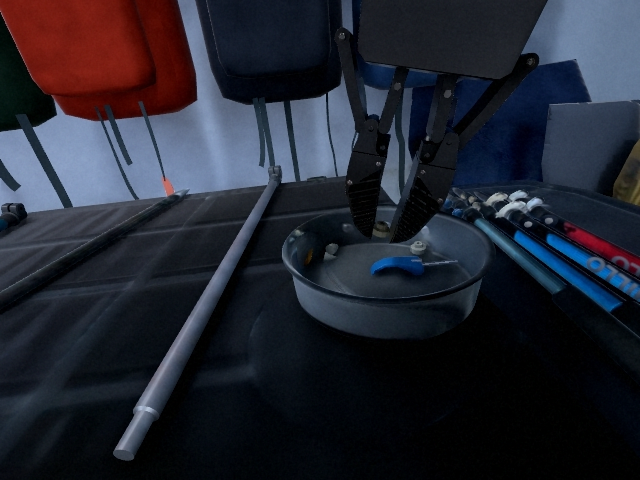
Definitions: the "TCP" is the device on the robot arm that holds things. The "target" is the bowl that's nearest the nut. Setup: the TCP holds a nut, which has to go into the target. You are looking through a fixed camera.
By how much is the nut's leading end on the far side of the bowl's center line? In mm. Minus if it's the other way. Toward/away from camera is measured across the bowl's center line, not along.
+1
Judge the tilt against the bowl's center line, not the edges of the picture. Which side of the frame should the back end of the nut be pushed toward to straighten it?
Left
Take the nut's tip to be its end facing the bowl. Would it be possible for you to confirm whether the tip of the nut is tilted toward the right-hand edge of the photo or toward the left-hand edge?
It is tilted toward the left-hand edge.
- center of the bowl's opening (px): [380, 239]
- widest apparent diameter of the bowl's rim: 199 px
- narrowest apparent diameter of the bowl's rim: 93 px
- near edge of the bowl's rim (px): [381, 300]
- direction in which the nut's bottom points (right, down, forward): [-0.13, 0.84, 0.52]
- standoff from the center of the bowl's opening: 5 mm
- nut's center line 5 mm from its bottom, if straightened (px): [379, 227]
